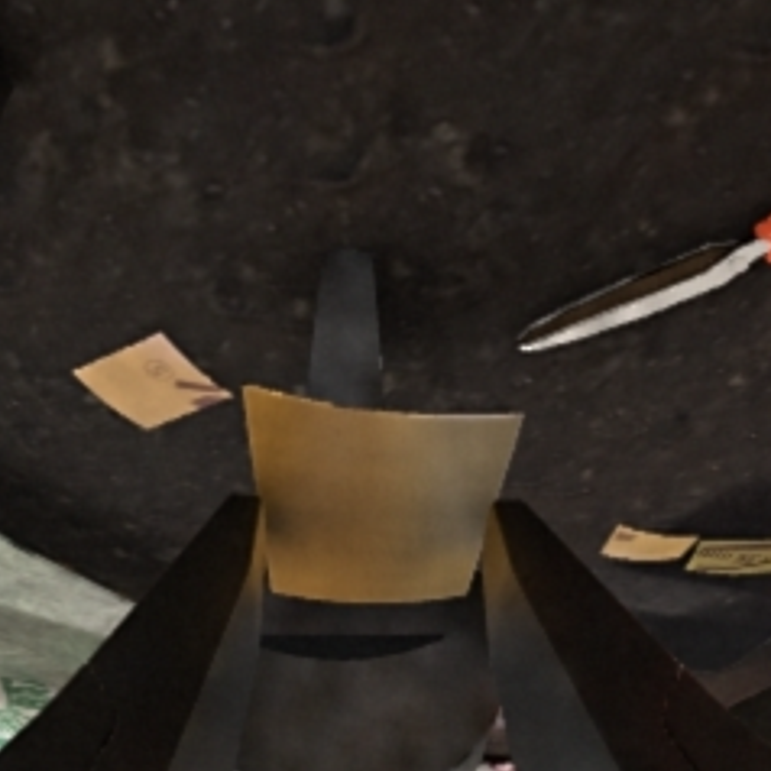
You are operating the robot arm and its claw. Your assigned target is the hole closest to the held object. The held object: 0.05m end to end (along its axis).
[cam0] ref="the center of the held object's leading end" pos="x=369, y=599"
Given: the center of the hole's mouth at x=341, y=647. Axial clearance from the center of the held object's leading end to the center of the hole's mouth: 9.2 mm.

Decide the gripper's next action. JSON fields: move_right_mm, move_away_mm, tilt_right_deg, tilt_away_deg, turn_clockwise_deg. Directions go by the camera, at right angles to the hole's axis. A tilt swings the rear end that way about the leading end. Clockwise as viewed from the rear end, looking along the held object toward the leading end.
{"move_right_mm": -4.5, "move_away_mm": -3.6, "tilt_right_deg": 0, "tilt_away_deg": 0, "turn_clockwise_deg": 0}
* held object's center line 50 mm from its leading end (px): x=365, y=393
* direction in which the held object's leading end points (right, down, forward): [-0.01, 0.73, 0.69]
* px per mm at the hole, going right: 6.8
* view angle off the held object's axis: 24°
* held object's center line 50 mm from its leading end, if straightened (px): x=364, y=393
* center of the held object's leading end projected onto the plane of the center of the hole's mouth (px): x=370, y=624
